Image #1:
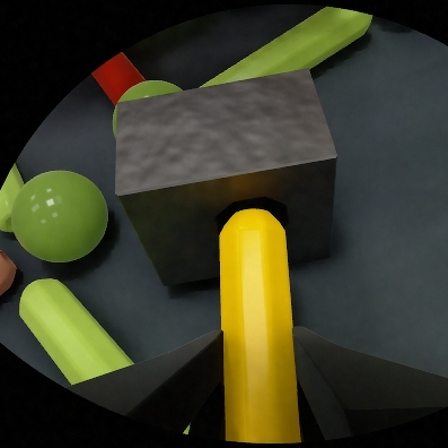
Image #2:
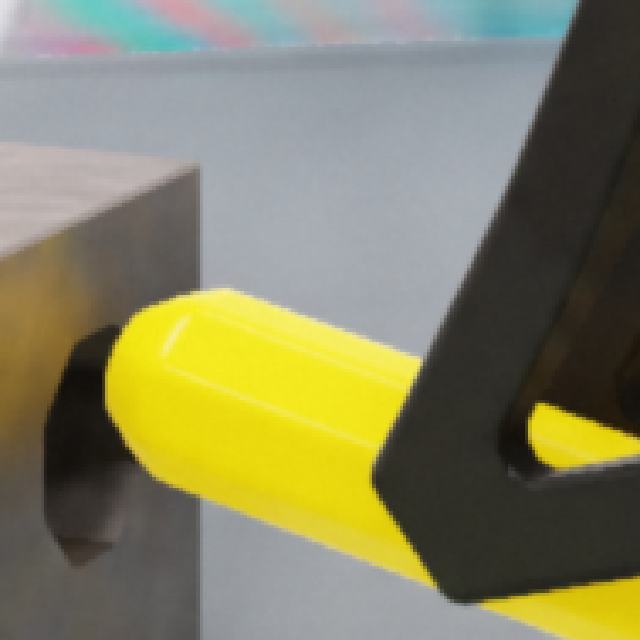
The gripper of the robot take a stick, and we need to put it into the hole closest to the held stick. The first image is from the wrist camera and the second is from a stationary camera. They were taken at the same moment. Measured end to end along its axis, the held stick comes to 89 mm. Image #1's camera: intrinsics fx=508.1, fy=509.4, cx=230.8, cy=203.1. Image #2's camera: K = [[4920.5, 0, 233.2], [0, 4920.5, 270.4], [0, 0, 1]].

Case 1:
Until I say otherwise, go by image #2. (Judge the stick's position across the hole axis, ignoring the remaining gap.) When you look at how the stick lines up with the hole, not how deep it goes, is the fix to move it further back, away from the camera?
Yes
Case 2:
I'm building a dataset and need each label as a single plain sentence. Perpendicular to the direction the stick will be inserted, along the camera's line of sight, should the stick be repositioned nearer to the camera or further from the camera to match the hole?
It should be repositioned further from the camera.
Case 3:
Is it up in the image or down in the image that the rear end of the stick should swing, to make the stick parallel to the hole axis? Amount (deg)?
12.7 deg up
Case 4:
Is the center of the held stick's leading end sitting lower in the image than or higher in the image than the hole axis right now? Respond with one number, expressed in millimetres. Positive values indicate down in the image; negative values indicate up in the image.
-8.2
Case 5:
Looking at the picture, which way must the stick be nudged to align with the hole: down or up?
Down
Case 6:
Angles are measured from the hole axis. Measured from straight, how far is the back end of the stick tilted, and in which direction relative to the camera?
3.2°, toward the camera
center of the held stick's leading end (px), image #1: (251, 216)
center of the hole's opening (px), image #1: (252, 220)
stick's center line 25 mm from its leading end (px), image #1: (256, 305)
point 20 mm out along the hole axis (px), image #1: (263, 280)
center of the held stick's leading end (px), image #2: (135, 362)
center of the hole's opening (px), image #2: (95, 445)
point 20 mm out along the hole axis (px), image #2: (289, 469)
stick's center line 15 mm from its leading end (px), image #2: (271, 413)
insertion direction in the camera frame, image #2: [-0.91, -0.10, 0.40]
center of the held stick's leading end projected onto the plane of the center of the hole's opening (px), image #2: (94, 357)
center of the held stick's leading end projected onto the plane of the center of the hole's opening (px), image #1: (249, 204)
